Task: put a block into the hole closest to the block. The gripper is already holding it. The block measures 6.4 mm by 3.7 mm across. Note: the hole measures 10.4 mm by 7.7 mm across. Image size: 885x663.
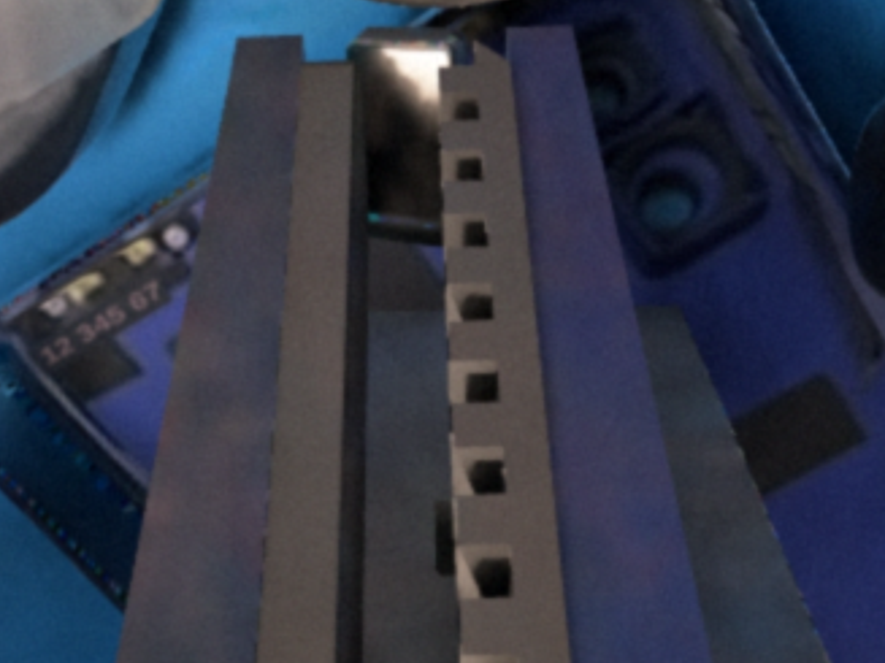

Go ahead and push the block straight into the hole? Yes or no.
No. Twist the block 13° counterclockwise, as seen from its tail end. Move the block 6 mm right and 2 mm farther from the camera. Then push it straight in.

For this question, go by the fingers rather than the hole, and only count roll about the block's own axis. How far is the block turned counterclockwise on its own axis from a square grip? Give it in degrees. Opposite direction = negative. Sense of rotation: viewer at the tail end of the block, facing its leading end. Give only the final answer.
-13

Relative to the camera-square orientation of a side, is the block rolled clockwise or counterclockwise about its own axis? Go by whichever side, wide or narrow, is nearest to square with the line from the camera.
Clockwise
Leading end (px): [413, 234]
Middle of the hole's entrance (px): [508, 534]
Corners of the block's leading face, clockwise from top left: [371, 218], [470, 225], [458, 251], [355, 243]
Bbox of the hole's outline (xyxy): [434, 497, 590, 575]
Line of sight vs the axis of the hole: 50°
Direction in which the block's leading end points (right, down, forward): [0.02, 0.94, 0.34]

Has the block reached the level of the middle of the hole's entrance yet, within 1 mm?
No
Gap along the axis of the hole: 24 mm
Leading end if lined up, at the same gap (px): [507, 219]
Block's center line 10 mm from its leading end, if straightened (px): [408, 78]
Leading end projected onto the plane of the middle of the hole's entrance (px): [424, 555]
